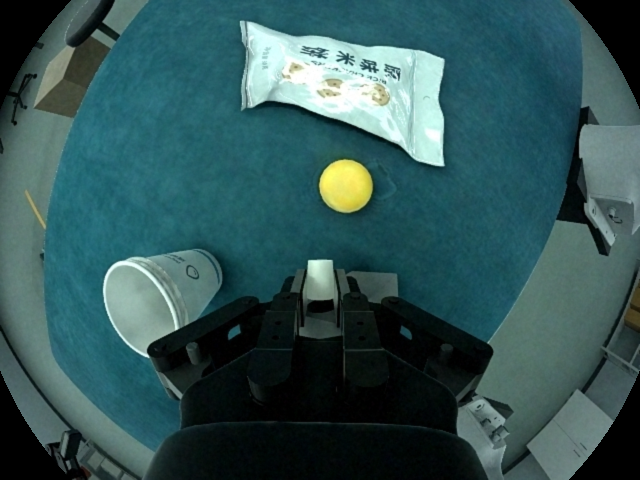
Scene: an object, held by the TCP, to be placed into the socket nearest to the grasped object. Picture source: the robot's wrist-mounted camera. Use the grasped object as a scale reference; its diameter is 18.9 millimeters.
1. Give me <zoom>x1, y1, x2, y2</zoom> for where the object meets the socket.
<zoom>280, 250, 380, 350</zoom>
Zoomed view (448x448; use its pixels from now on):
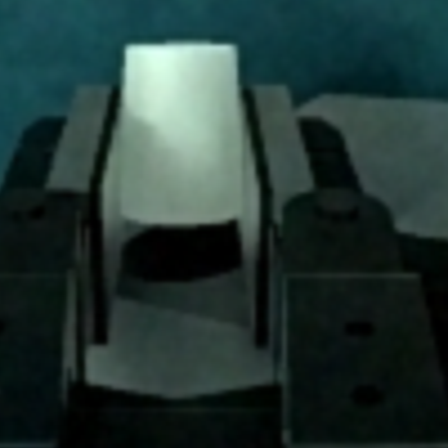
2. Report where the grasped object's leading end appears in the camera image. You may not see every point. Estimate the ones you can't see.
[182, 211]
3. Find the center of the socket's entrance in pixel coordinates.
[189, 248]
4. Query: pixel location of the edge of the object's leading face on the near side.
[185, 226]
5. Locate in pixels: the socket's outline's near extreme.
[194, 280]
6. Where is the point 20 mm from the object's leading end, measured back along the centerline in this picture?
[180, 76]
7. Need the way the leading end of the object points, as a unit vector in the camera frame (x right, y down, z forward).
[0.01, 1.00, -0.03]
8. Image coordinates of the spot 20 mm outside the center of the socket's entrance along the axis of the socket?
[170, 122]
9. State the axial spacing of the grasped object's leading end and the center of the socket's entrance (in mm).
6 mm
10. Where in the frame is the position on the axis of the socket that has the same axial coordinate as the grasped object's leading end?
[183, 211]
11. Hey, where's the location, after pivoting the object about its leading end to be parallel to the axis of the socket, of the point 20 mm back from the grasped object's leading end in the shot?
[162, 82]
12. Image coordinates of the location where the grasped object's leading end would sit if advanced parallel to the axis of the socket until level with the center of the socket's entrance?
[187, 248]
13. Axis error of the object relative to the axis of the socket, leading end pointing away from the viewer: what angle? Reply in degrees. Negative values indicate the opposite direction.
-10
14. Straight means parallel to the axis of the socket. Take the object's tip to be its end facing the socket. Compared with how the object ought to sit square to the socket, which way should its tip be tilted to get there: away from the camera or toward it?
Away from the camera
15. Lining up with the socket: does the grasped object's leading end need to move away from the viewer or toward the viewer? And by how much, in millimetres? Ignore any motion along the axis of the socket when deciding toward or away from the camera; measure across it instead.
0 mm
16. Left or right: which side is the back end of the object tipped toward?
Right
